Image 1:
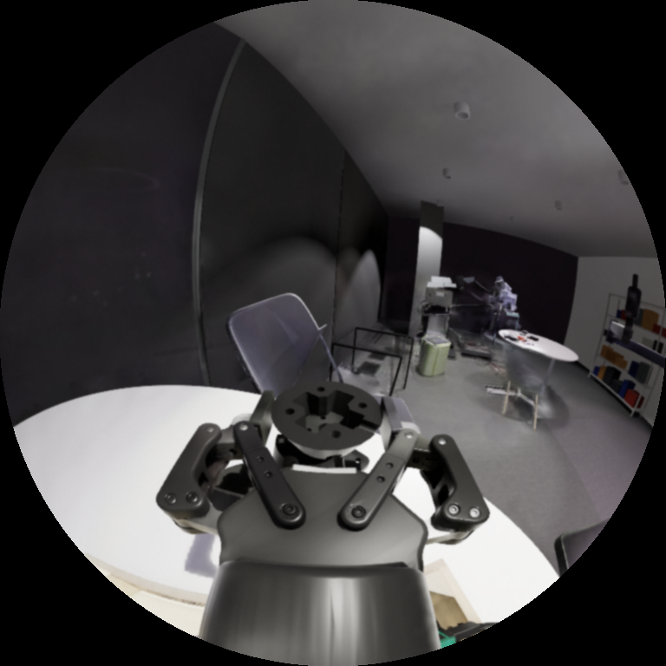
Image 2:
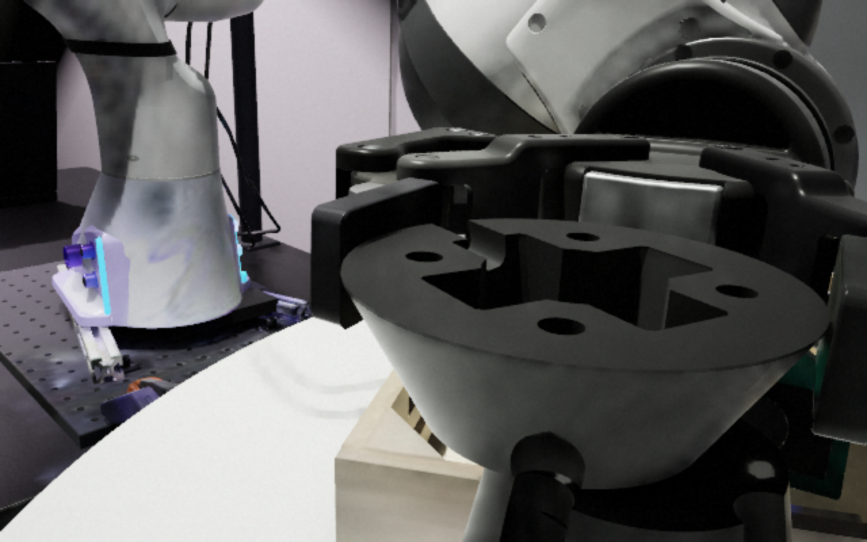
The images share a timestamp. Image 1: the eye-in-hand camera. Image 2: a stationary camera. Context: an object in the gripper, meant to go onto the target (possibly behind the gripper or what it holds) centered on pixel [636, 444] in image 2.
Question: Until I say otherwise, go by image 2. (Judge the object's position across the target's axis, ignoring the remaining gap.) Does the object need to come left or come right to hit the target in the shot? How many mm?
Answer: Right, 13.1 mm
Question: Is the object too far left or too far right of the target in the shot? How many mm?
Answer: Left, 13.1 mm
